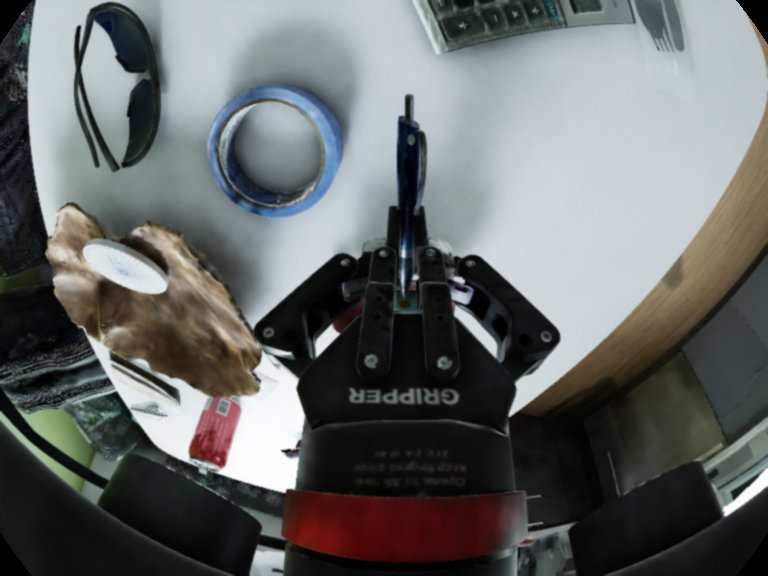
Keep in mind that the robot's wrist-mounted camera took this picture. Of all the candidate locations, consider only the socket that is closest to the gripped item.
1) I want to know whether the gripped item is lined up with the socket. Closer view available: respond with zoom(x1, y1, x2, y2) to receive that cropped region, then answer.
zoom(370, 240, 470, 340)
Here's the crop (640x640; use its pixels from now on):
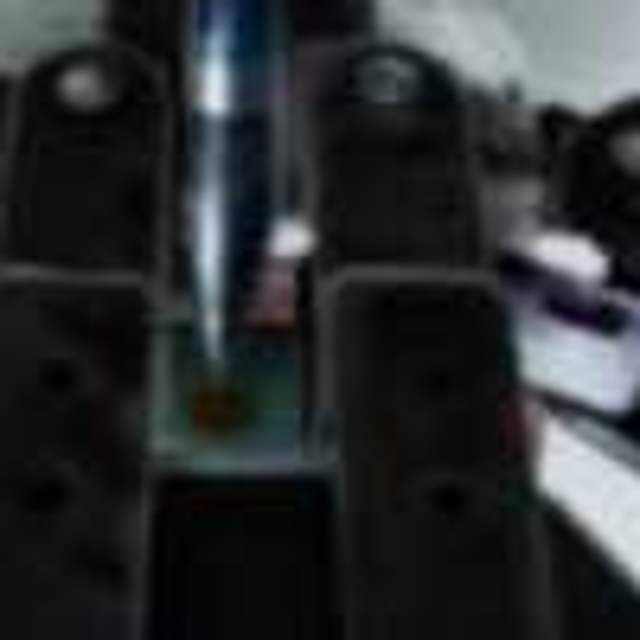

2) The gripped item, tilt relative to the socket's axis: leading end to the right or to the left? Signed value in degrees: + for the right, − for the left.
0

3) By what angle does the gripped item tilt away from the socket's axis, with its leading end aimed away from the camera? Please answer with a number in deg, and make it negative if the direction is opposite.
8

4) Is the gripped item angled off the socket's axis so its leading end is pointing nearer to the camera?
no

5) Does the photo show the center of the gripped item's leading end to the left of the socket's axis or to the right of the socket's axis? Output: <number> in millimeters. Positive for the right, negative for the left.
0
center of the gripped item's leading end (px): (219, 380)
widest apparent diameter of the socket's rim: 83 px
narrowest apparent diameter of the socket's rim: 56 px
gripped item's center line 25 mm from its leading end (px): (225, 223)
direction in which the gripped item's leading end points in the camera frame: [0.02, 0.67, 0.74]
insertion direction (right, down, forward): [0.00, 0.77, 0.64]

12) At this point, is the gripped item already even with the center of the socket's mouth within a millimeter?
no
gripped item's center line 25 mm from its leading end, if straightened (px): (228, 203)
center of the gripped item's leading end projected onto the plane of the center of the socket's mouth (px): (217, 410)
